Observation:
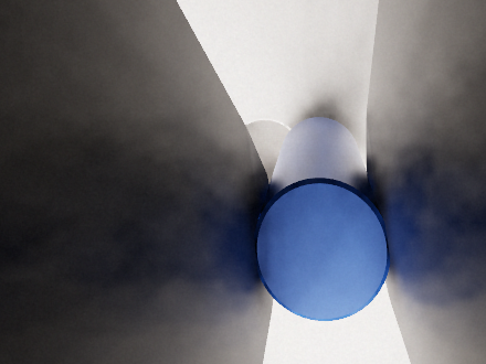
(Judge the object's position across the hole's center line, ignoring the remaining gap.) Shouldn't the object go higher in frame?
No

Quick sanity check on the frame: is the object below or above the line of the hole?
Above

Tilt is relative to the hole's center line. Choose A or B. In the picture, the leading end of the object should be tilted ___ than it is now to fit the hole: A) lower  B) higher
A

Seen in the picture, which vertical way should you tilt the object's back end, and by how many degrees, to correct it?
Up, 9°

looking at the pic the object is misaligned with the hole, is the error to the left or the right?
to the right

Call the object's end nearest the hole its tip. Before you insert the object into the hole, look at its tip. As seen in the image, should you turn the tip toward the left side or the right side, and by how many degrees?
The left side, 6 degrees

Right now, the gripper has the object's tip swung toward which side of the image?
Right

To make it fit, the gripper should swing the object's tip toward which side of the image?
Left
